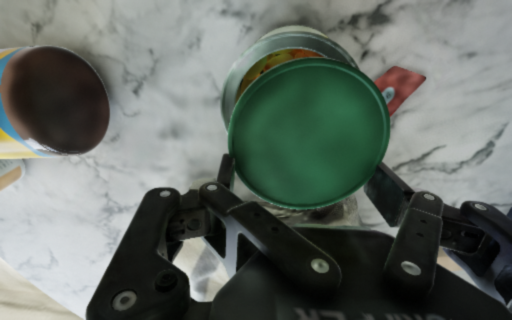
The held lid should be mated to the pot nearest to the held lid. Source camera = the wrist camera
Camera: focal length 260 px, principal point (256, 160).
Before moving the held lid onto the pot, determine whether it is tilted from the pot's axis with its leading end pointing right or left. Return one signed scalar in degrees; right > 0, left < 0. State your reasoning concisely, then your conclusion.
Leading end at (306, 140)
10 mm back along its center line: (310, 147)
If it were straight, that would be at (307, 148)
The difference has a component of 2.7 px right
At about 1.91 px/mm, that's 2.7 / 1.91 = 1.4 mm
Its tail end leans asin(1.4 / 10) = 8° that way, so its leading end points left
Answer: -8

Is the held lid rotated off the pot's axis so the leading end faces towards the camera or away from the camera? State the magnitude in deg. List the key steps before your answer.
Leading end at (306, 140)
10 mm back along its center line: (310, 147)
If it were straight, that would be at (307, 148)
The difference has a component of 0.8 px towards the camera
At about 1.64 px/mm, that's 0.8 / 1.64 = 0.5 mm
Its tail end leans asin(0.5 / 10) = 3° that way, so its leading end points away from the camera
Answer: 3° away

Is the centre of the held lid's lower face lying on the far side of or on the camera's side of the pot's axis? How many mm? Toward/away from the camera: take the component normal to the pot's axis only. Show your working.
Leading end at (306, 140), pot at (289, 111)
Gap along the axis ≈ 15.0 mm
Pushed straight on, it lands at (305, 129)
Its miss has a component of 19.3 px away from the camera
Scale that way ≈ 1.53 px/mm
Offset = 19.3 / 1.53 = 12.6 mm
Answer: 12.6 mm to the far side

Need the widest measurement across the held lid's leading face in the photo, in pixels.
161

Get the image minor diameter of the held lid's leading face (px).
143

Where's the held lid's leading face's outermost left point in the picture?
(228, 150)

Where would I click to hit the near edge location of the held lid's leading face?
(302, 57)

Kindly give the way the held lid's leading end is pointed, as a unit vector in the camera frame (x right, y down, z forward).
[-0.02, -0.46, 0.89]

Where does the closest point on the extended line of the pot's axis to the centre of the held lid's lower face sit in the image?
(289, 121)

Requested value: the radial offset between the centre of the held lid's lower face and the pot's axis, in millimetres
15.3
